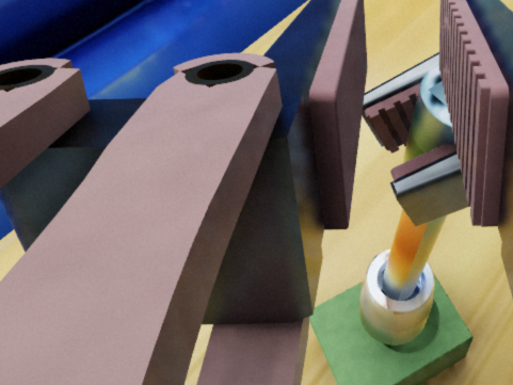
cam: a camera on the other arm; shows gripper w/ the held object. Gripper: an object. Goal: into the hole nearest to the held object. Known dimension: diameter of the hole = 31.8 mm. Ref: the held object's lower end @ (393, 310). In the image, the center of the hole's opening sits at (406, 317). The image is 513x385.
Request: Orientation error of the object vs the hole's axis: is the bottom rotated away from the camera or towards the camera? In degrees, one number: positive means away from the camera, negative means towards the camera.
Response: -2
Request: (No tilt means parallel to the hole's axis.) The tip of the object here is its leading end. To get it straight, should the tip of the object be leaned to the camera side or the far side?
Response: Lean it 2° to the far side.
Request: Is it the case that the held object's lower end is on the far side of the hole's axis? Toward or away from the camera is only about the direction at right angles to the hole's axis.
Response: no
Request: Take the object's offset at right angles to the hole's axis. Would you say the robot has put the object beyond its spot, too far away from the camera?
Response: No
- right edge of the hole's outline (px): (439, 316)
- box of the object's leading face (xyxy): [359, 277, 426, 345]
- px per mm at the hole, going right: 2.1
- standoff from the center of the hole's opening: 16.2 mm
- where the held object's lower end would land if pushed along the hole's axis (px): (393, 321)
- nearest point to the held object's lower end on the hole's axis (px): (406, 306)
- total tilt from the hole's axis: 6 deg
